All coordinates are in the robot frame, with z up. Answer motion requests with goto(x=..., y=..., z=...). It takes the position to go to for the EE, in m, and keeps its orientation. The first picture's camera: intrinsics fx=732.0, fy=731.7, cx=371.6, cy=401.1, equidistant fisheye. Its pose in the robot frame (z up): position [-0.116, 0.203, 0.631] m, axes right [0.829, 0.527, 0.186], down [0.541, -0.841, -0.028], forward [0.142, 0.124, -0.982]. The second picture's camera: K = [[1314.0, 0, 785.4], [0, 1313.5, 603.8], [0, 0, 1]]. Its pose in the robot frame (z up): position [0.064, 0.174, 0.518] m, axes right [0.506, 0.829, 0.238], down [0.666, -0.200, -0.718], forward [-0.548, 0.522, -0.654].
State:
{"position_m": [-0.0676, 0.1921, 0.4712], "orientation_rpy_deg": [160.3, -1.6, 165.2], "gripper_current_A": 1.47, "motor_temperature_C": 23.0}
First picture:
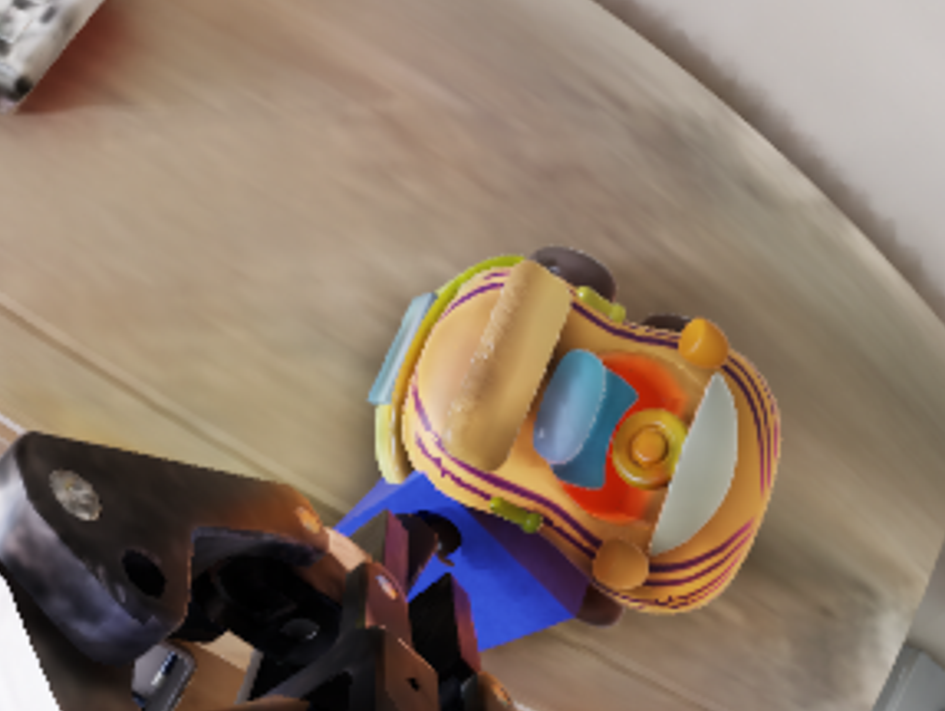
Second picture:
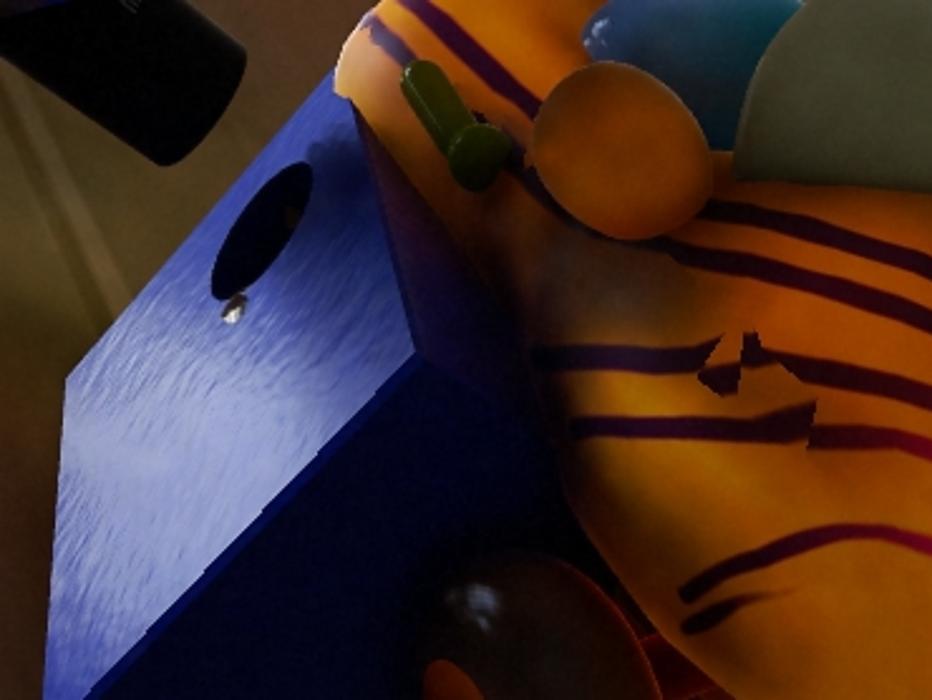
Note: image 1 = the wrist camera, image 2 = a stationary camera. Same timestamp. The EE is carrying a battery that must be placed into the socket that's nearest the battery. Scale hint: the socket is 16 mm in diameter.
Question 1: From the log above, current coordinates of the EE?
[-0.0676, 0.1921, 0.4712]
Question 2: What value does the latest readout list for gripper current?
1.47 A
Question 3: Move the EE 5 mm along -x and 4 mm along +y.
goto(x=-0.0726, y=0.1961, z=0.4712)
